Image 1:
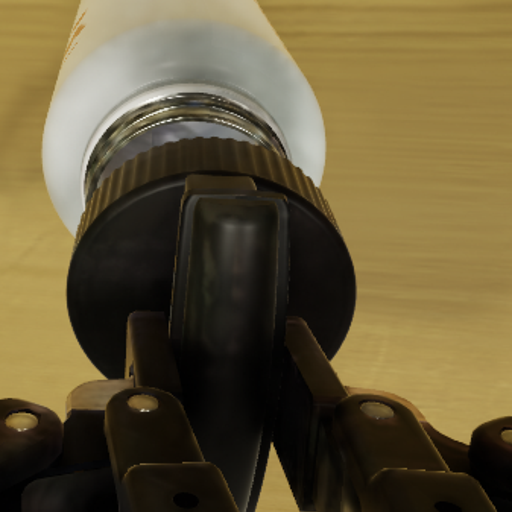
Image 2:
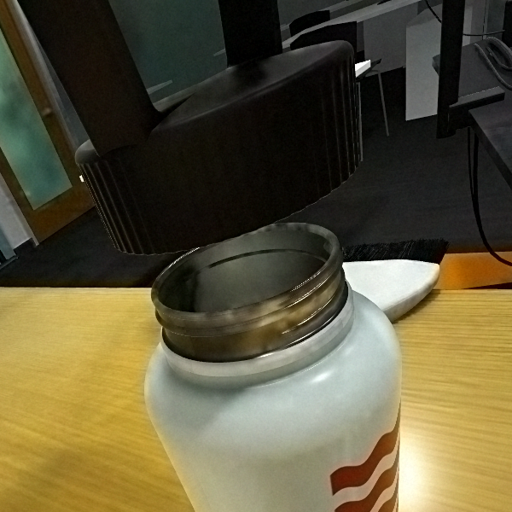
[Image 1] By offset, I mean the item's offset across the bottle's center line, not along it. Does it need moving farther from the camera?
No.
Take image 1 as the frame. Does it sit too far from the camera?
Yes.
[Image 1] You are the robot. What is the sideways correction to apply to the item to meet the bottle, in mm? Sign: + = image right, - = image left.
-2.4 mm
